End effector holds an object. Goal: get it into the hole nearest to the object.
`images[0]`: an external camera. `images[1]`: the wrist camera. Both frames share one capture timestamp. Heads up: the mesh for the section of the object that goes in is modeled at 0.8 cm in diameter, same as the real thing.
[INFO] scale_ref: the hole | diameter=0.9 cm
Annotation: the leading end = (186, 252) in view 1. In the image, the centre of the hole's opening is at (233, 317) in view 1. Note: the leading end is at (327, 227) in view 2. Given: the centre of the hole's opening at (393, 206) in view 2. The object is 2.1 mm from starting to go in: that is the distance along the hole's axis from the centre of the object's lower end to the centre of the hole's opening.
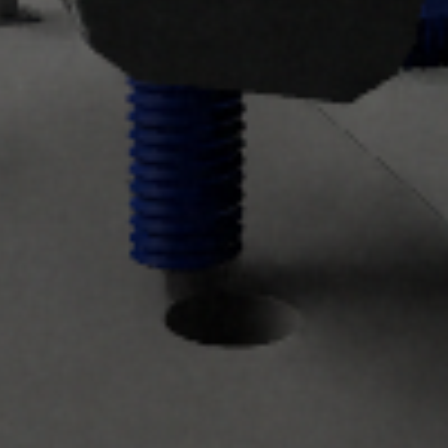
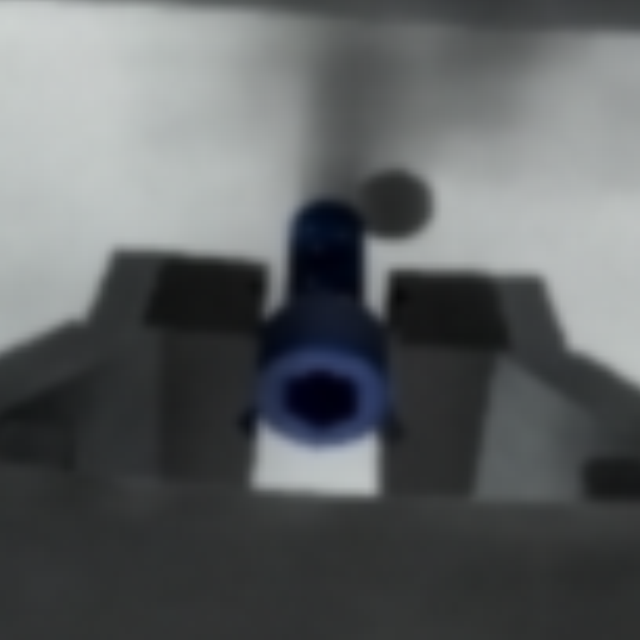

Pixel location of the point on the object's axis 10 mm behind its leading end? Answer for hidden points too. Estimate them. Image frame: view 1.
(186, 119)

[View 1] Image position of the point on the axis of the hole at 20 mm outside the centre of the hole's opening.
(234, 27)

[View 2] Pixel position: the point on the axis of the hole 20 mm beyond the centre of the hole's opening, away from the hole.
(402, 320)

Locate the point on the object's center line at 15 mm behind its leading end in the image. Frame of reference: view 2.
(324, 310)

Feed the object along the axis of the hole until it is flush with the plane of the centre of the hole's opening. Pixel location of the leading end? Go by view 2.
(327, 216)

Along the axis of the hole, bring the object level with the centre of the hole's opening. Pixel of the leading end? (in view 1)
(186, 279)

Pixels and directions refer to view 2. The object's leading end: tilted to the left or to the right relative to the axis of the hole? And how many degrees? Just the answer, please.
0.8° right

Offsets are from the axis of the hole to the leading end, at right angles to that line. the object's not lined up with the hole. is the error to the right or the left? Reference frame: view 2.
to the left

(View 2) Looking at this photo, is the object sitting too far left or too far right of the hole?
It's sitting too far left.

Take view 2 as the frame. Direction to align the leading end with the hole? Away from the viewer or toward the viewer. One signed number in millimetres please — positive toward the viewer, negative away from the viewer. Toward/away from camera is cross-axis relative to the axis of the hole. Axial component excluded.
1

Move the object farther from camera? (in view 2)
No

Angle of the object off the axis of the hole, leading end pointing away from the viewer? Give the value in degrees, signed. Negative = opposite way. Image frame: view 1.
-1.0
